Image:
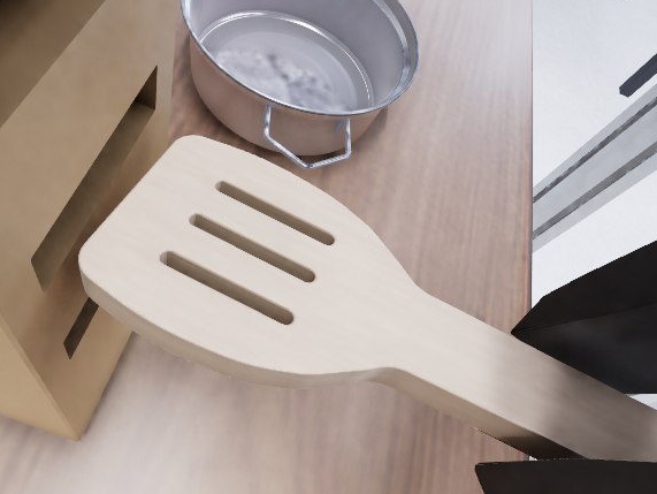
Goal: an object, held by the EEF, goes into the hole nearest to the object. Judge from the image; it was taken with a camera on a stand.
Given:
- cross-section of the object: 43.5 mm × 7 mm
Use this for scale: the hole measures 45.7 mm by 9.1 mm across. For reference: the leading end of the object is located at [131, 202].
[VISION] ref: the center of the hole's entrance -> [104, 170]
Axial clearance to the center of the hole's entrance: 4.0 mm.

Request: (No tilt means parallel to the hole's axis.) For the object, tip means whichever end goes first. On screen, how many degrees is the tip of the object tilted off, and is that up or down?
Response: 4.5°, up
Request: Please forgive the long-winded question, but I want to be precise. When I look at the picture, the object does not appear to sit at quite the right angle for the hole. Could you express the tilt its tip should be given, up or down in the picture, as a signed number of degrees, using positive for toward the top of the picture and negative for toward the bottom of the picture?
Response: -4.5°
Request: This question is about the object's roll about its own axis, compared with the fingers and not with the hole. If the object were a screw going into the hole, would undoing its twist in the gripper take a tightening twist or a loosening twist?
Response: It would take a loosening twist of 10.1 degrees.
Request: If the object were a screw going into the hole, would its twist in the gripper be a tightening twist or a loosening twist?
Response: It would be a tightening twist of 10.1 degrees.
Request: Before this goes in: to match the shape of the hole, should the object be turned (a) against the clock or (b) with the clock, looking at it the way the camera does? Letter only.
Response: a
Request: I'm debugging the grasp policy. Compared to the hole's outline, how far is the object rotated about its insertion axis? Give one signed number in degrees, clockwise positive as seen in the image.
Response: 2.5°
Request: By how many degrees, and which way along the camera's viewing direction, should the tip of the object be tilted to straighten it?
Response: 6.4° toward the camera
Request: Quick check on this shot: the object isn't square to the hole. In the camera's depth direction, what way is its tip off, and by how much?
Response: Away from the camera, 6.4°
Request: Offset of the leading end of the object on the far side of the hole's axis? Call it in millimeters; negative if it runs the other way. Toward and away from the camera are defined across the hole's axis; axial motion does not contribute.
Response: 6.0
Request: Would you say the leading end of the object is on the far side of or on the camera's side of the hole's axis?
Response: Far side
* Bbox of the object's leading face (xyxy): [70, 131, 179, 284]
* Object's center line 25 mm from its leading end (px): [254, 264]
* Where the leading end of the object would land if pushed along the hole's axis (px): [110, 194]
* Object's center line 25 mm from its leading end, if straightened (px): [259, 254]
